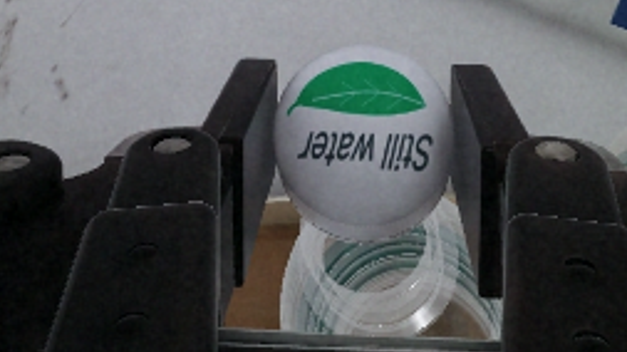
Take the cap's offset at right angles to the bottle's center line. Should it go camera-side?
Yes.

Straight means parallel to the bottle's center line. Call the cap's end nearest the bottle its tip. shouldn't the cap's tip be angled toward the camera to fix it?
yes

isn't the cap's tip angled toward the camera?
no

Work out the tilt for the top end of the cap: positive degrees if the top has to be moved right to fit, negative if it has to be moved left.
-3°
